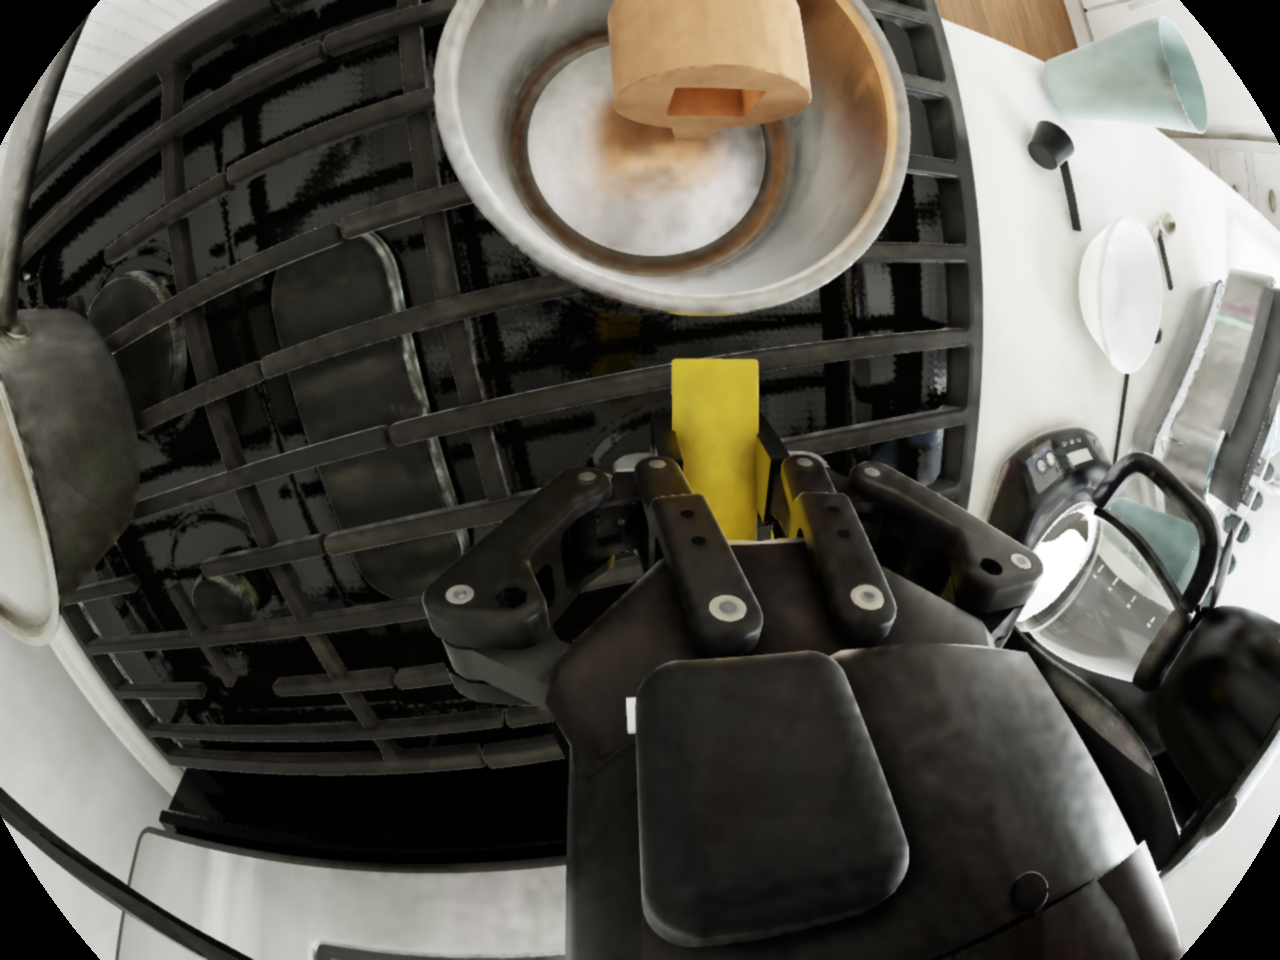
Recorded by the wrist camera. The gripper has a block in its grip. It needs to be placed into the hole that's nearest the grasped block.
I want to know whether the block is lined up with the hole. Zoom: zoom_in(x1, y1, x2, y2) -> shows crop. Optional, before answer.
zoom_in(330, 0, 1090, 760)
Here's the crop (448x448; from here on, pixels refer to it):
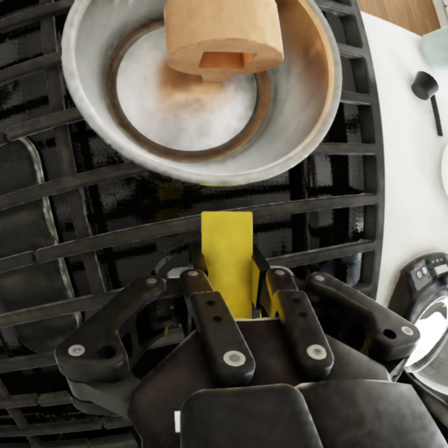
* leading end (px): (225, 214)
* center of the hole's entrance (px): (225, 60)
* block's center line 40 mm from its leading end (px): (225, 284)
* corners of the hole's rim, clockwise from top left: (203, 51), (257, 53), (244, 68), (197, 68)
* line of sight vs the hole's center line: 70°
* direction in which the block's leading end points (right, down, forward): [-0.01, -0.99, -0.11]
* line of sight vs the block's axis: 83°
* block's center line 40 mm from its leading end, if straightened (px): (226, 279)
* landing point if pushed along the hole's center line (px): (215, 54)
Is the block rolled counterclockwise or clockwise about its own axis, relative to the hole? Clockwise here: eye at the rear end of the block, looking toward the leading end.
counterclockwise
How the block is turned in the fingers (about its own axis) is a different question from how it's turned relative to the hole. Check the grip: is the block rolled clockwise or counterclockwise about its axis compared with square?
counterclockwise
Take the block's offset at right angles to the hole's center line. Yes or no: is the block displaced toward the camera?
Yes
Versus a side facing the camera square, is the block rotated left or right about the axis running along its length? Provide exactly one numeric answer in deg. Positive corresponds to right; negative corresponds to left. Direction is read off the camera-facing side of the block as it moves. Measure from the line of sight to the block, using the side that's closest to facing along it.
4
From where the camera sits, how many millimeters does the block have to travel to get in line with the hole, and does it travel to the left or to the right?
5.4 mm, to the right
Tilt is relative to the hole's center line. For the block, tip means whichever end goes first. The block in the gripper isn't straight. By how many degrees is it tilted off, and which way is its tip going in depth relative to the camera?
17°, tip away from the camera
